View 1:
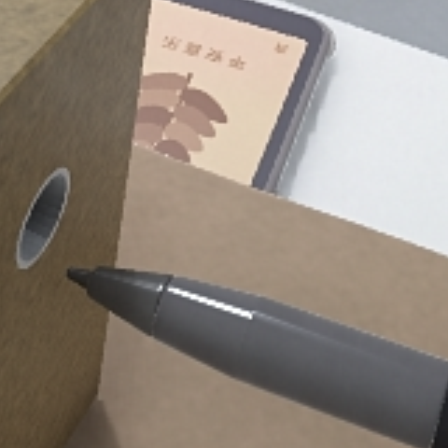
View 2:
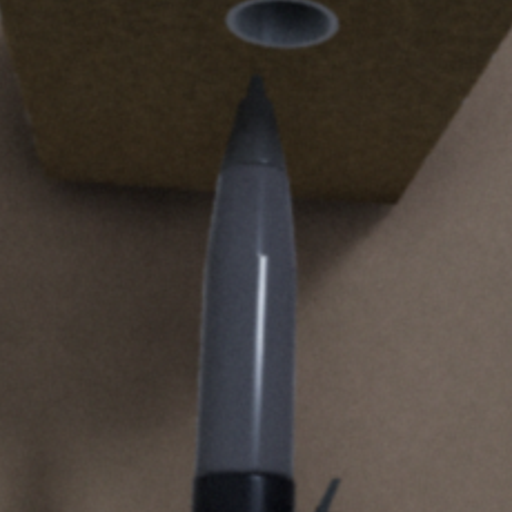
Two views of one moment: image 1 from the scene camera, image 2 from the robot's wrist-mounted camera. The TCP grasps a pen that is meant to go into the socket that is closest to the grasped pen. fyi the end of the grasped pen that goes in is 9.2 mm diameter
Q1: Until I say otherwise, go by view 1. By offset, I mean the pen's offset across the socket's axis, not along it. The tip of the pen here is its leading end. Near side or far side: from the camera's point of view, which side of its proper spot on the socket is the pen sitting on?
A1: Far side
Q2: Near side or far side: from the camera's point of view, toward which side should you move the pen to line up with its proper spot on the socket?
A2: Near side
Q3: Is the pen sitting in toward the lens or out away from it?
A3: out
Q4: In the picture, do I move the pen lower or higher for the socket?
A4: Move it higher in the picture.
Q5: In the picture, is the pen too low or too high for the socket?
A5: It's too low in the picture.
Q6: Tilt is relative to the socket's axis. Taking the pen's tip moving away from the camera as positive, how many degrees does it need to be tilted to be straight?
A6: -2.3°
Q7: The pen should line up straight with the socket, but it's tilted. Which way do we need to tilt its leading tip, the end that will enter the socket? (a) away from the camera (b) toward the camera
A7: b
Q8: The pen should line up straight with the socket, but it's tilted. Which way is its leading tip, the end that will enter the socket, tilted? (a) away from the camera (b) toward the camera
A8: a
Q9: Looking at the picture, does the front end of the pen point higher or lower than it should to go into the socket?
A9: lower
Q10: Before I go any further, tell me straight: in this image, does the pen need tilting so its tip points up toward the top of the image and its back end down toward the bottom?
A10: Yes
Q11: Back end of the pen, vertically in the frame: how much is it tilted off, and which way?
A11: 3.3°, up
